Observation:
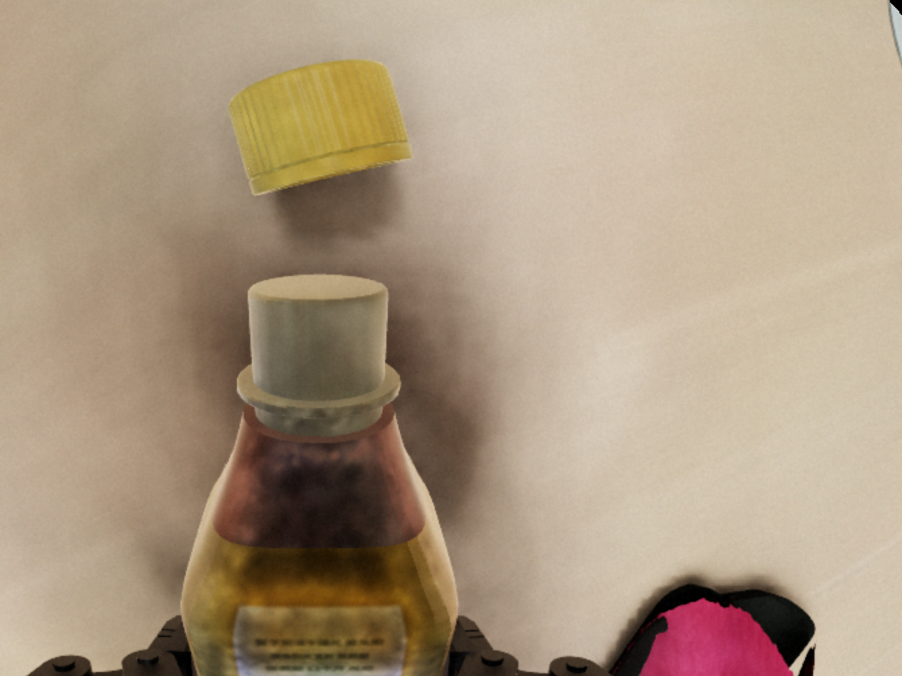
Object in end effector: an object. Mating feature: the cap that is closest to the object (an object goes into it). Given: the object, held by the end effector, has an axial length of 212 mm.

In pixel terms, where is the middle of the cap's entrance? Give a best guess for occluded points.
[332, 175]
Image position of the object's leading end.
[317, 285]
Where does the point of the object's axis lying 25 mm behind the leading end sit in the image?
[318, 407]
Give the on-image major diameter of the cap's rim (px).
139
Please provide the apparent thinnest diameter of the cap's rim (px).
4
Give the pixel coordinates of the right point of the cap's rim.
[400, 161]
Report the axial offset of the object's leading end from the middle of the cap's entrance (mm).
19.4
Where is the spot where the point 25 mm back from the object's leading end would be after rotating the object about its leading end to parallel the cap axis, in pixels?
[349, 405]
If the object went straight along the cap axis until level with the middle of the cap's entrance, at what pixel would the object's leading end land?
[289, 185]
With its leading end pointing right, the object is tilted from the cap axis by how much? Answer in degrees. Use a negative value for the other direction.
14
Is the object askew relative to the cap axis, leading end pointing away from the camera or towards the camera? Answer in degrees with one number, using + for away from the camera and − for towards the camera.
-1
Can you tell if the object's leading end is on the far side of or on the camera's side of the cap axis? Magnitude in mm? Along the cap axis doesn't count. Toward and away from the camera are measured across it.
Hard to tell from this view: somewhere between 25.0 mm to the camera's side and 1.0 mm to the camera's side. I'd look again from closer, or from another side.
